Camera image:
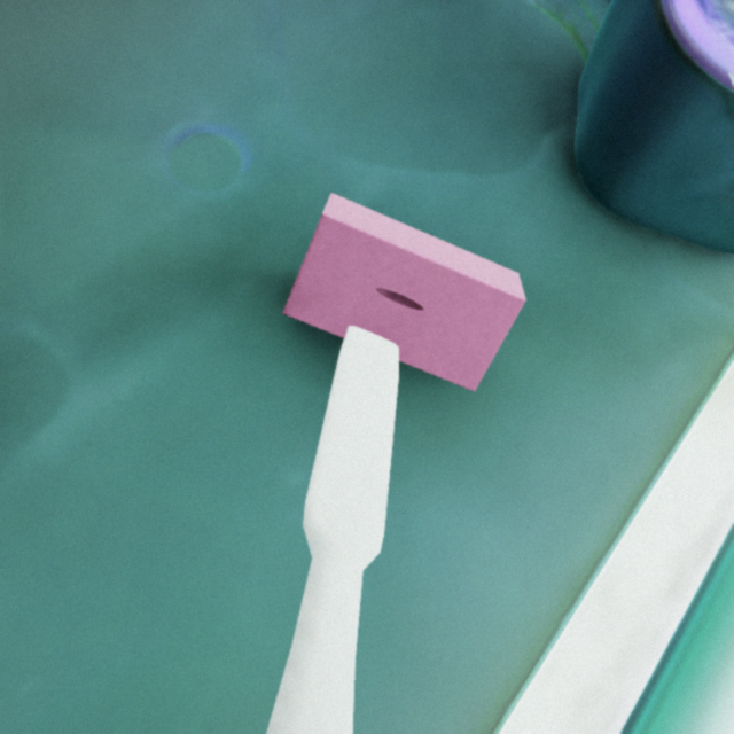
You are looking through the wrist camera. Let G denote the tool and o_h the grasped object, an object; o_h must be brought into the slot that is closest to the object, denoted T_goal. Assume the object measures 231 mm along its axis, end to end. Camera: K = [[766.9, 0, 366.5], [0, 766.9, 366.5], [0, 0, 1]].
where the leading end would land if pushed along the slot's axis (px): (382,282)
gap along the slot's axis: 43.5 mm
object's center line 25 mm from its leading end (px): (368,371)
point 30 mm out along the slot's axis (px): (396,334)
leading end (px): (374,335)
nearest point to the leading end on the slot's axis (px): (394,353)
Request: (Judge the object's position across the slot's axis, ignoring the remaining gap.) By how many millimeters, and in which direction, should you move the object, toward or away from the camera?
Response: 5.4 mm away from the camera
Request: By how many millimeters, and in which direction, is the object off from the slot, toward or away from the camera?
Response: 5.4 mm toward the camera
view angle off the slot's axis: 23 degrees
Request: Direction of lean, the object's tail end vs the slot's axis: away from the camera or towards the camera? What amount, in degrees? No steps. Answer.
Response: 1 degree towards
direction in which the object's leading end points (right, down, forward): [0.07, -0.44, 0.89]
